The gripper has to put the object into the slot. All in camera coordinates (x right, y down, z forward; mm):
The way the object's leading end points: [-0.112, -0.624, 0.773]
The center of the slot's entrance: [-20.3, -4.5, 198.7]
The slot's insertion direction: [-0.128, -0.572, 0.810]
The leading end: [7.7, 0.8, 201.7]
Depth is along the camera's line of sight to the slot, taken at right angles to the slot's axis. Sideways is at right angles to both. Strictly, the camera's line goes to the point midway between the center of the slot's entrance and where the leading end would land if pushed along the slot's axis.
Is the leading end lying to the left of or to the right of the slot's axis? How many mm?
26.7 mm right

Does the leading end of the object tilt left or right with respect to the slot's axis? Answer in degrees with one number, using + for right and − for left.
1

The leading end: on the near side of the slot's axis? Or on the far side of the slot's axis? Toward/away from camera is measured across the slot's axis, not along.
far side

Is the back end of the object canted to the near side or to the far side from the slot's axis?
far side
